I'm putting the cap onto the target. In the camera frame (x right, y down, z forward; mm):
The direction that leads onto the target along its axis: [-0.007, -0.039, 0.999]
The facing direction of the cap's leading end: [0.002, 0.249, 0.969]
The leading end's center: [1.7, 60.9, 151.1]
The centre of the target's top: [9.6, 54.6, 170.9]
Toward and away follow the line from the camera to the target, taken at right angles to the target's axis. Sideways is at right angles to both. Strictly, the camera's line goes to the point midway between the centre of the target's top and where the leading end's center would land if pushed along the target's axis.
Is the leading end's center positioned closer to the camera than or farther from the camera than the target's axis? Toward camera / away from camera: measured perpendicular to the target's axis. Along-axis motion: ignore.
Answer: Farther
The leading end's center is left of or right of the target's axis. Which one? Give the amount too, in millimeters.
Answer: 8.6 mm left
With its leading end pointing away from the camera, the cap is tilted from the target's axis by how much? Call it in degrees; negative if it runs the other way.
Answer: 17
